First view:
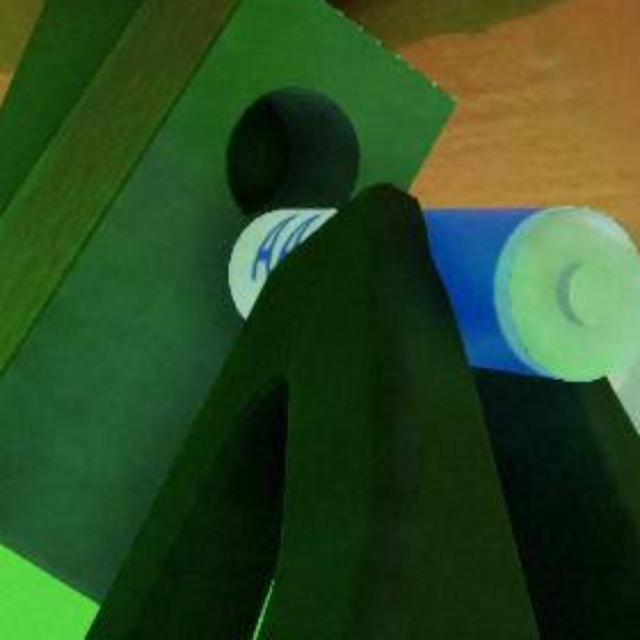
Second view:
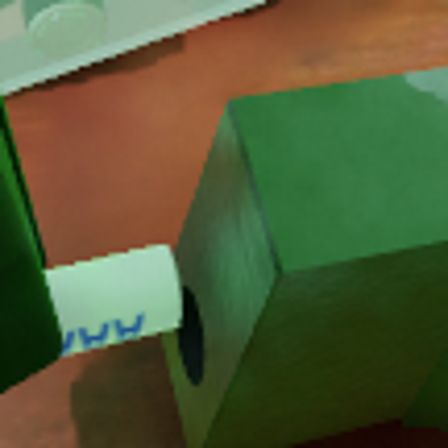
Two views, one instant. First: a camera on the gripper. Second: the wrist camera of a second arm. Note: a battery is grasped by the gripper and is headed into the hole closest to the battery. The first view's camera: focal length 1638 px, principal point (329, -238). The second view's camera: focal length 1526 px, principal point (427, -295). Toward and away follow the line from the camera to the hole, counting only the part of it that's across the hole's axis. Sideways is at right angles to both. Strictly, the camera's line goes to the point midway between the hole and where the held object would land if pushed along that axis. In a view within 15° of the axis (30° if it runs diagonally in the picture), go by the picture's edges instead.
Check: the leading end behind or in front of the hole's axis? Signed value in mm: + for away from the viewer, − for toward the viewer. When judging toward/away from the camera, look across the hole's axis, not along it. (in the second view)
-7

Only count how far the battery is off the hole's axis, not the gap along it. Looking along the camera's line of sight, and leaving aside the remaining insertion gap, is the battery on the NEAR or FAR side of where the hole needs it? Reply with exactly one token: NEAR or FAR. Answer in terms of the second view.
NEAR

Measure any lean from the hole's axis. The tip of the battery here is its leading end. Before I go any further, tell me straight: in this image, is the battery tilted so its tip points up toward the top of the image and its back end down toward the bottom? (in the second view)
Yes

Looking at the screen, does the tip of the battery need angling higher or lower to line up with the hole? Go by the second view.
Lower

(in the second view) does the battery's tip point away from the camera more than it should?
no
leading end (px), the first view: (282, 272)
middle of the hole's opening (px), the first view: (294, 160)
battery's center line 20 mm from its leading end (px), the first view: (394, 280)
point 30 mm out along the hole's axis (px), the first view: (453, 181)
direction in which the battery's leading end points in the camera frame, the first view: [-0.44, 0.24, 0.86]
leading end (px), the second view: (174, 284)
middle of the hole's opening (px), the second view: (189, 335)
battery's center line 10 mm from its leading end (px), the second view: (96, 303)
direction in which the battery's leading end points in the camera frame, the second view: [0.92, -0.09, 0.38]
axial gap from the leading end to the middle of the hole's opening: 3 mm
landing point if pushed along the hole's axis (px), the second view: (196, 279)
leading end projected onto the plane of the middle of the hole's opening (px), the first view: (269, 268)
